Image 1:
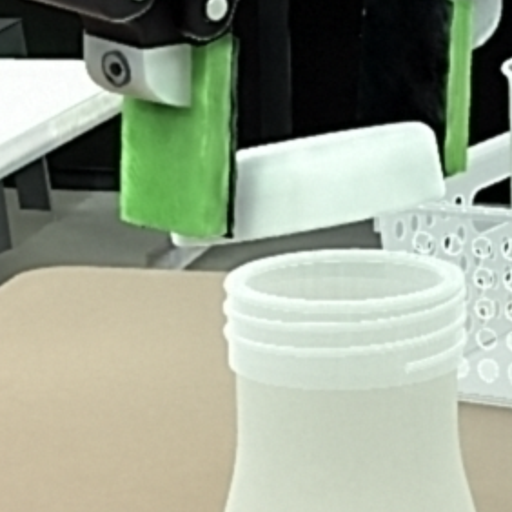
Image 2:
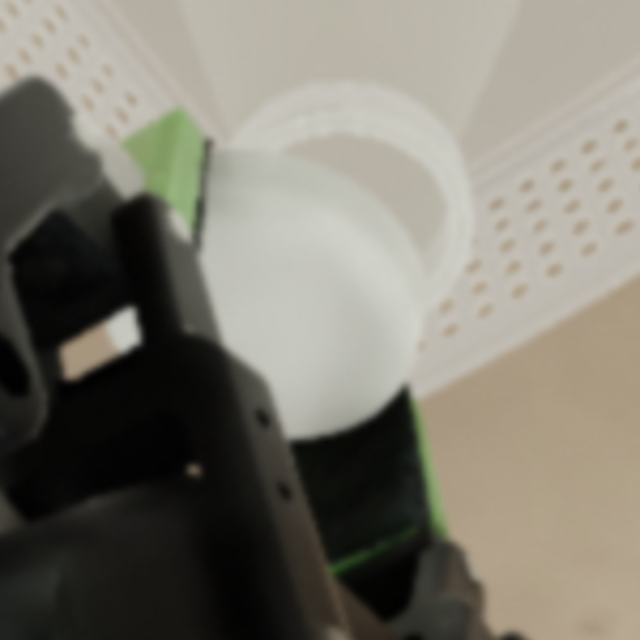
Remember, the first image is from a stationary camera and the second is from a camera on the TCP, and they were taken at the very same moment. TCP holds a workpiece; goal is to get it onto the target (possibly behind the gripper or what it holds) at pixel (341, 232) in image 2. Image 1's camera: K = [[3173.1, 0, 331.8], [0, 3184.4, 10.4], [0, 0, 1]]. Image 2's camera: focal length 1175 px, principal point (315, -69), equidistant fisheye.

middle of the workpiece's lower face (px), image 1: (310, 221)
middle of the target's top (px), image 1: (344, 275)
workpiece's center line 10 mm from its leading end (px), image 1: (300, 169)
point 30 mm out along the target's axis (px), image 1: (341, 117)
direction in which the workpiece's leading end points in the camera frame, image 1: [0.18, 0.98, 0.00]
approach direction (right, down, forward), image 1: [0.02, 0.99, 0.15]
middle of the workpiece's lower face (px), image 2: (270, 277)
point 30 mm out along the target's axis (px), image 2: (338, 332)
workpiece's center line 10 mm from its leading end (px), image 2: (255, 315)
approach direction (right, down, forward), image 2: [0.04, -0.27, 0.96]
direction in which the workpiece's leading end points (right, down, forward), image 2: [0.21, -0.39, 0.90]
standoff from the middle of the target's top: 8 mm
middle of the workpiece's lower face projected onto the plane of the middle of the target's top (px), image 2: (273, 252)
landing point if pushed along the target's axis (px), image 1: (311, 263)

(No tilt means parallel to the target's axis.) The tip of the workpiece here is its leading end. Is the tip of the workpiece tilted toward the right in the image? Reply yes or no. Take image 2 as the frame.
yes

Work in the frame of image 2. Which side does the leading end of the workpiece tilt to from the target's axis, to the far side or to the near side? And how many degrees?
near side, 8 degrees

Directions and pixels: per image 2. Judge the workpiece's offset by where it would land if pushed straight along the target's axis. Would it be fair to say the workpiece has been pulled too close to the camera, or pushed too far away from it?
pushed

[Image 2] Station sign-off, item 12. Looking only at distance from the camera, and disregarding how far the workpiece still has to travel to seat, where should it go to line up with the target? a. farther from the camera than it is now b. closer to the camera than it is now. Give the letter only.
b

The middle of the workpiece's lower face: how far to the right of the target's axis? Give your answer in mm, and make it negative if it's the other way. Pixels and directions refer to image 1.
-6

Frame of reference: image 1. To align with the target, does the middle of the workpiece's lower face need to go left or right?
right

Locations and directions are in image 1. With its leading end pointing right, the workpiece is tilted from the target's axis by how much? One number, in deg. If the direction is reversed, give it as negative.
9

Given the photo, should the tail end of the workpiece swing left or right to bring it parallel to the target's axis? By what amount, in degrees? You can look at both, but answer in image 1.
right, 9 degrees
